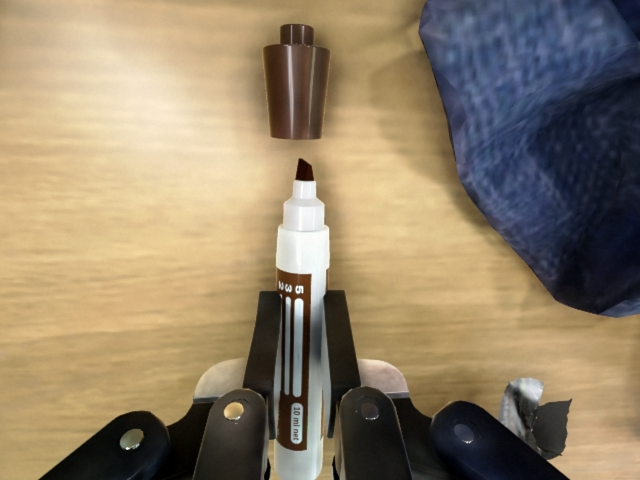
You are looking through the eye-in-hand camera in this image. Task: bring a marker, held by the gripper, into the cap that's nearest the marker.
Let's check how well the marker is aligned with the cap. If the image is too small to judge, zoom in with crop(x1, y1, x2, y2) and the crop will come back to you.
crop(230, 120, 380, 270)
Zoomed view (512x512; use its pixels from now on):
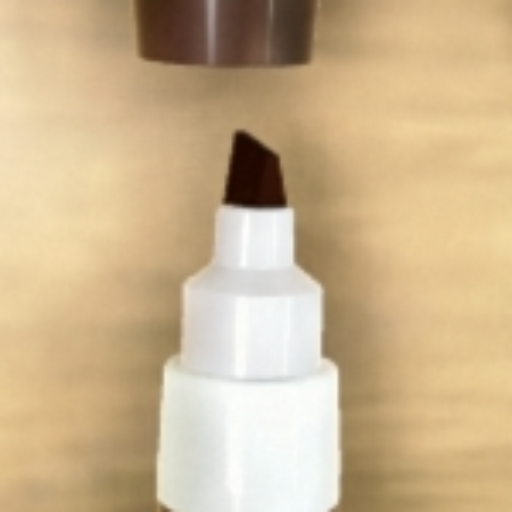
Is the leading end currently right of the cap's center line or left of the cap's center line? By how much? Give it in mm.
Right, 2.5 mm
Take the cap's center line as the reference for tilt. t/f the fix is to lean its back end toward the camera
false
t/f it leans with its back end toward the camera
true
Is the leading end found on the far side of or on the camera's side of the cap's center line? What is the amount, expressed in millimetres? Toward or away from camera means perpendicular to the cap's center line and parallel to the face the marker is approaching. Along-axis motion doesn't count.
Can't tell exactly from this view: probably between 6.0 mm to the camera's side and 10.0 mm to the far side. A closer look or another angle would help.
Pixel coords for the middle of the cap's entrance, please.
(225, 60)
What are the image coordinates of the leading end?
(253, 131)
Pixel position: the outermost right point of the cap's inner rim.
(305, 62)
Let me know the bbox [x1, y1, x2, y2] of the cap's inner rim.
[145, 54, 304, 67]
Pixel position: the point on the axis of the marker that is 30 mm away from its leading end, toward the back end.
(245, 460)
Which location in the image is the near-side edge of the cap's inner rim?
(224, 66)
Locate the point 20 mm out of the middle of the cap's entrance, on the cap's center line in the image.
(223, 283)
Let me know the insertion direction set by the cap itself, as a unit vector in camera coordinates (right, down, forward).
[0.03, -0.94, -0.35]
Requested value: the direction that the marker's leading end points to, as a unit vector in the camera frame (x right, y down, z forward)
[0.03, -0.97, -0.25]
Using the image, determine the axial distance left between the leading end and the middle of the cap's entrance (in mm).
5.7 mm
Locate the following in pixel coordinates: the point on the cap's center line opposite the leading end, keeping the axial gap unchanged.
(224, 126)
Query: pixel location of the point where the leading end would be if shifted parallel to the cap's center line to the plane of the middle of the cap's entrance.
(254, 63)
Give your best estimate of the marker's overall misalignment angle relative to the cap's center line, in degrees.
6 deg
